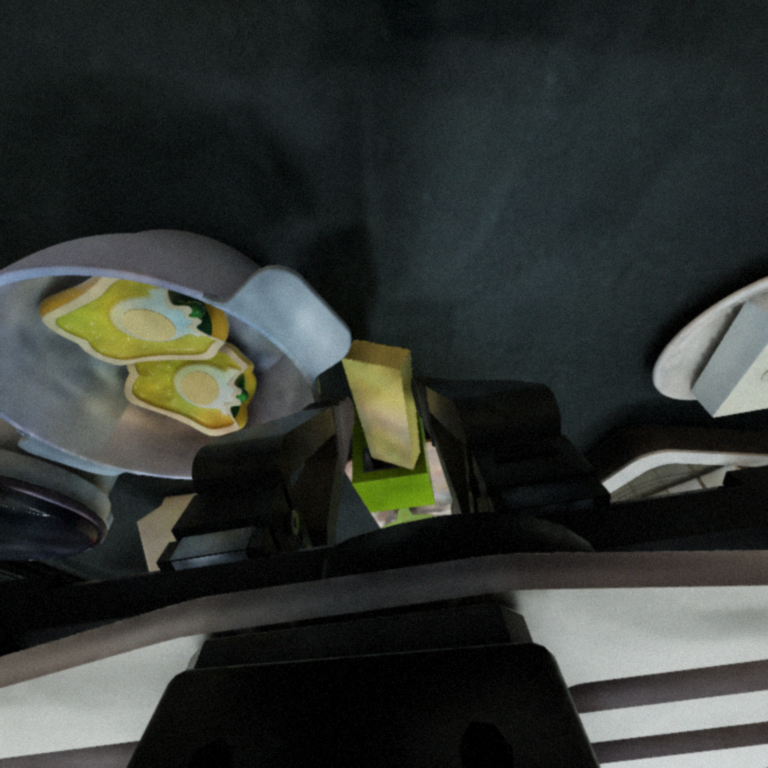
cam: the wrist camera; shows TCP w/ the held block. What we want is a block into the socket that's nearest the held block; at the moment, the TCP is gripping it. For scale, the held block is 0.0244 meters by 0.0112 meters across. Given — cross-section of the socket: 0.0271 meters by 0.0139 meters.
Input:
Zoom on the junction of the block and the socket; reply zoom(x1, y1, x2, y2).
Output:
zoom(320, 340, 470, 490)
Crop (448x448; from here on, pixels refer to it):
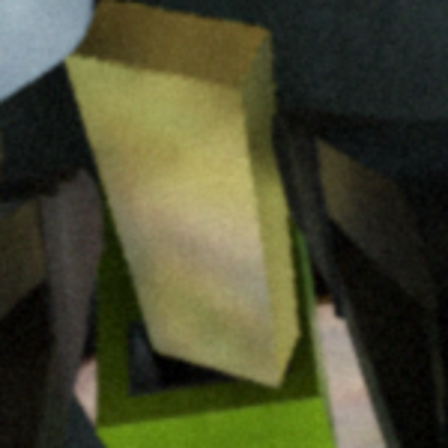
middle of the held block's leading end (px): (226, 344)
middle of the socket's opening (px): (206, 346)
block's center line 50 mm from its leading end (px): (191, 171)
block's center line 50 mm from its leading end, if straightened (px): (165, 180)
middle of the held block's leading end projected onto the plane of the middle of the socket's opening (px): (229, 353)
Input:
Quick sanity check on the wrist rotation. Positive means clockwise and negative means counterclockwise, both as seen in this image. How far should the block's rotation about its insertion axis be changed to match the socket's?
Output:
-25.2°
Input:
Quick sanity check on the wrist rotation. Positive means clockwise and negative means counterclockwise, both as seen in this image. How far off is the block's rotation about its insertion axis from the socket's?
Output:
25.2°
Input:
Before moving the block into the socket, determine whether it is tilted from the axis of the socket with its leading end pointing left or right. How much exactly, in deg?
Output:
left, 4.6°
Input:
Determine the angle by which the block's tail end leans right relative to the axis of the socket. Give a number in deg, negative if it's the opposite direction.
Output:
+4.6
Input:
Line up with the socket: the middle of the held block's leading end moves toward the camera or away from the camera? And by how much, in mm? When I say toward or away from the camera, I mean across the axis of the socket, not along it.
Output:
away, 3 mm
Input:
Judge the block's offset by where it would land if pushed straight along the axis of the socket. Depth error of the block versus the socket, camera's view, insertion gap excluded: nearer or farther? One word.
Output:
nearer
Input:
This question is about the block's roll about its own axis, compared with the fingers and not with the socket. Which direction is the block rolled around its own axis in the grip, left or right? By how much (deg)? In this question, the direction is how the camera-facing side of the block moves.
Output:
left, 27.5°
